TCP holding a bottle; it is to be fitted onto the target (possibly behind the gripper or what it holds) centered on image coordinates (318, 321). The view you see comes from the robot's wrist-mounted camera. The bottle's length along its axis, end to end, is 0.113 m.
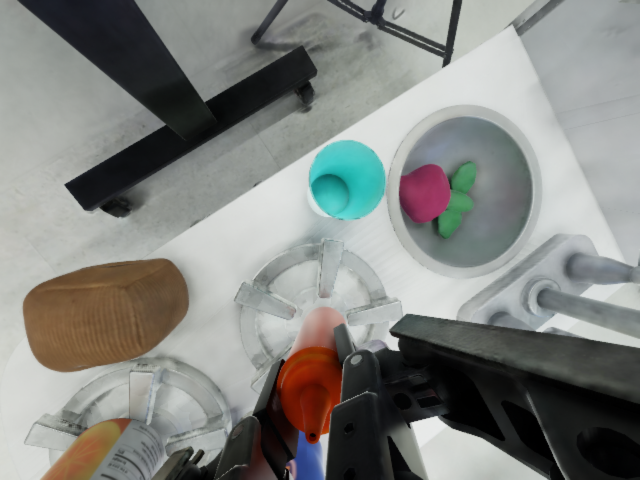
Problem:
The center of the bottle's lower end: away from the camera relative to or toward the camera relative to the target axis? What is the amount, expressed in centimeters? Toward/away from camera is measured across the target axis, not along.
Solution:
Away, 0.12 cm
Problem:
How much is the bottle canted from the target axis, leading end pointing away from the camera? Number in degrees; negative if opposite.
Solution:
11
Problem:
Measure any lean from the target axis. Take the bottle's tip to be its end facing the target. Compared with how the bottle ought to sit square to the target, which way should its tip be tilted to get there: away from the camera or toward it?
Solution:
Toward it
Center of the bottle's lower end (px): (324, 329)
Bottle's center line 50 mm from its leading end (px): (321, 355)
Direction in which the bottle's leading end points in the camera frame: [0.05, 0.08, 1.00]
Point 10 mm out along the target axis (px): (319, 326)
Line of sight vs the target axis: 24°
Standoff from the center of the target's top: 1.51 cm
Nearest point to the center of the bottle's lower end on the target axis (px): (320, 329)
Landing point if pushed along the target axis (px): (321, 321)
